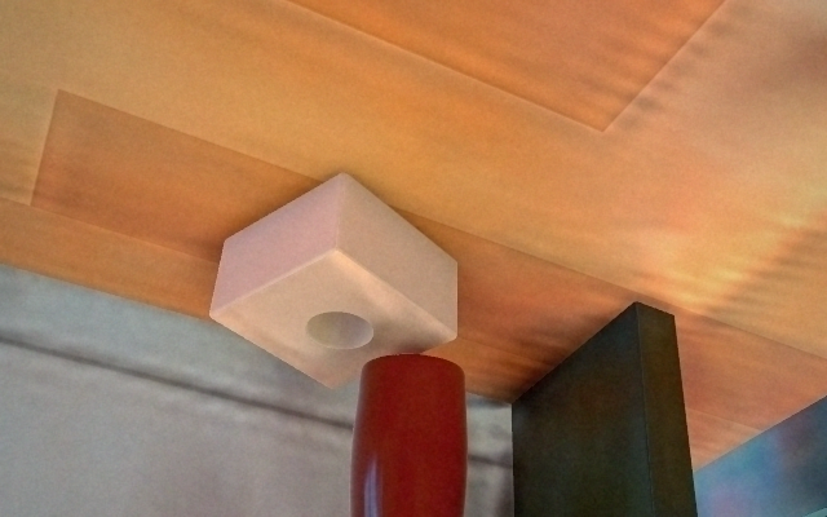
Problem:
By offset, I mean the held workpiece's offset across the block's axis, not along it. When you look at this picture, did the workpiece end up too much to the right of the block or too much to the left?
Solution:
right
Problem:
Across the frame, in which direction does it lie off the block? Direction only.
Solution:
right
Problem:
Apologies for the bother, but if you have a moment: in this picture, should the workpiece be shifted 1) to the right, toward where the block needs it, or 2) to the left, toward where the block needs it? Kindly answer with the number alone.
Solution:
2
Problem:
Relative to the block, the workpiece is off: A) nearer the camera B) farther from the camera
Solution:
B
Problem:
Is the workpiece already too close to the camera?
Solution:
No
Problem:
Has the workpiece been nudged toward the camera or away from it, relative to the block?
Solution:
Away from it
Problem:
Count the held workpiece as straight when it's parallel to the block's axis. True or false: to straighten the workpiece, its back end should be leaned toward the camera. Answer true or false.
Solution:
true
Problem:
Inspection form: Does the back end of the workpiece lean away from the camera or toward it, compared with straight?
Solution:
The back end leans 11° away from the camera.
